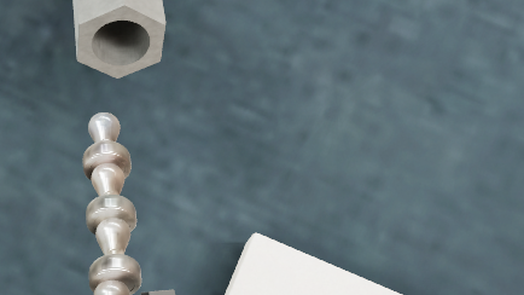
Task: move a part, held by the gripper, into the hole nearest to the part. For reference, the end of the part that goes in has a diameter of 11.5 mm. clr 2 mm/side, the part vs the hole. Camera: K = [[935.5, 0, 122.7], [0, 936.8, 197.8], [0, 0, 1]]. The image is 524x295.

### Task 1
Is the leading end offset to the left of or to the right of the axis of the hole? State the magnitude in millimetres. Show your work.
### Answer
Leading end at (103, 119), hole at (120, 43)
Gap along the axis ≈ 26.5 mm
Pushed straight in, it lands at (97, 45)
Its miss has a component of 23.9 px left
Scale that way ≈ 3.84 px/mm
Offset = 23.9 / 3.84 = 6.2 mm
Answer: Left, 6.2 mm

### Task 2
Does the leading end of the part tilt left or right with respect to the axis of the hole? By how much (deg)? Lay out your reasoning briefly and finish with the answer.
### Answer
Leading end at (103, 119)
30 mm back along its center line: (110, 217)
If it were straight, that would be at (112, 218)
The difference has a component of 1.7 px left
At about 4.49 px/mm, that's 1.7 / 4.49 = 0.4 mm
Its rear end leans asin(0.4 / 30) = 1° that way, so its leading end points right
Answer: Right, 1°

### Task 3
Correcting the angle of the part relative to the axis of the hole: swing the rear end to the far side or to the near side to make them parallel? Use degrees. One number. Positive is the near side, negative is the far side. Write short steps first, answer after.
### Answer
Leading end at (103, 119)
30 mm back along its center line: (110, 217)
If it were straight, that would be at (112, 218)
The difference has a component of 0.7 px to the near side
At about 2.72 px/mm, that's 0.7 / 2.72 = 0.3 mm
Its rear end leans asin(0.3 / 30) = 1° that way, so its leading end points to the far side
Answer: -1

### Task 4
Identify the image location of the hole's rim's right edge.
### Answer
(150, 40)

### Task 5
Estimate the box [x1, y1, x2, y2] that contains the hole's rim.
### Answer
[91, 20, 150, 65]

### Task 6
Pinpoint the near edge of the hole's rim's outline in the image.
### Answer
(118, 20)

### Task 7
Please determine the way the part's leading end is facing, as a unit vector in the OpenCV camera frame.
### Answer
[-0.06, -0.78, 0.63]

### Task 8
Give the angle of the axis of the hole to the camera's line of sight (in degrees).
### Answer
42°

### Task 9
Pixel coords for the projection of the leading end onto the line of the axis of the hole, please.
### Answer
(129, 117)
